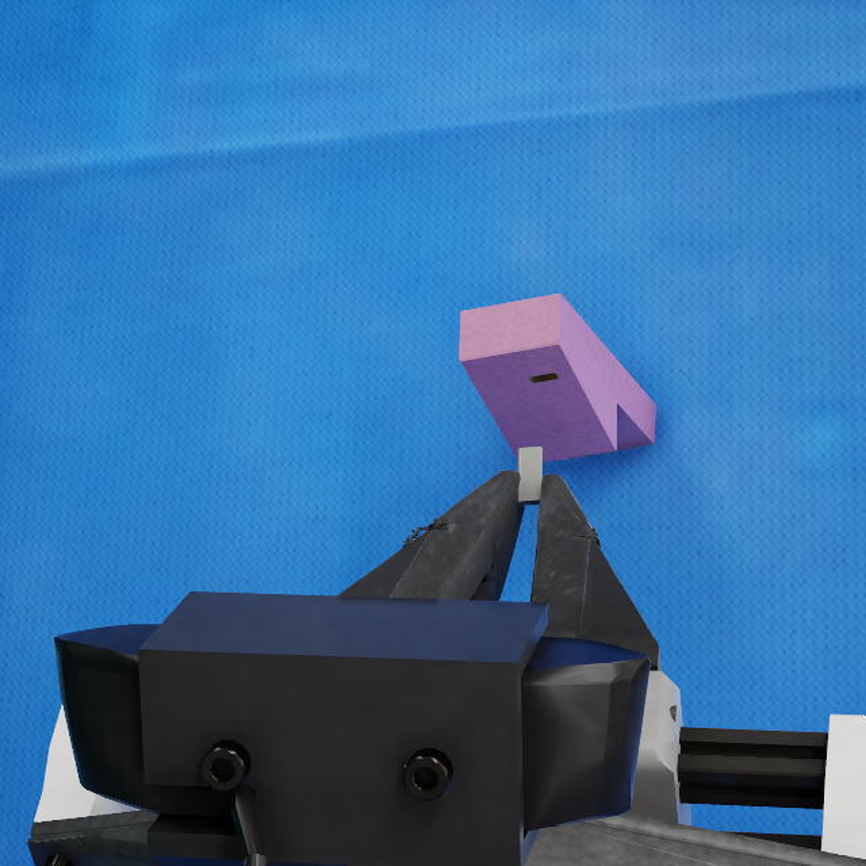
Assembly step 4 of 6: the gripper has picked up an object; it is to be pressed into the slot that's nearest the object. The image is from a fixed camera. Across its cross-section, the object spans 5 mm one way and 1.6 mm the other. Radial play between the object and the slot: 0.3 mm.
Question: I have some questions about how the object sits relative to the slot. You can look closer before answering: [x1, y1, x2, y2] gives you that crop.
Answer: [470, 310, 680, 520]
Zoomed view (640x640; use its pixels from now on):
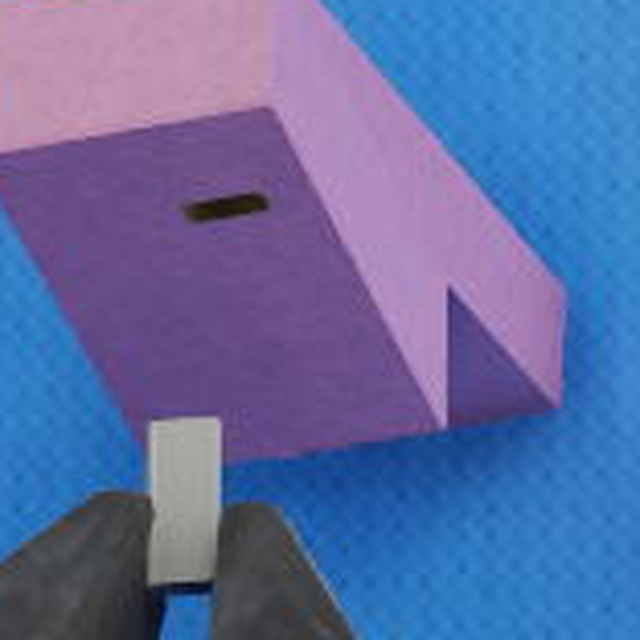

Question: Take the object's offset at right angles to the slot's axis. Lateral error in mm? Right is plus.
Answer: -2.6 mm

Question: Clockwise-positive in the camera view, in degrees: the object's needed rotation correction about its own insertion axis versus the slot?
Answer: -11°

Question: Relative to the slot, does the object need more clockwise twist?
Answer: No.

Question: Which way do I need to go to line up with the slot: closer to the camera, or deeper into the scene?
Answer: Deeper into the scene.

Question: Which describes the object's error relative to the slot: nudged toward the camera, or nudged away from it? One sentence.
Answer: It's nudged toward the camera.

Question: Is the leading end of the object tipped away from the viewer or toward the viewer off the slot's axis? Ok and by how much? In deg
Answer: 0 degrees
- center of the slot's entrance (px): (226, 207)
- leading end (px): (183, 425)
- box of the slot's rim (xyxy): [185, 193, 266, 221]
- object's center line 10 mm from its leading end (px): (183, 550)
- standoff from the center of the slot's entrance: 20.8 mm
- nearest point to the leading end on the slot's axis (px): (221, 460)
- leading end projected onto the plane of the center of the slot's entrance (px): (189, 172)
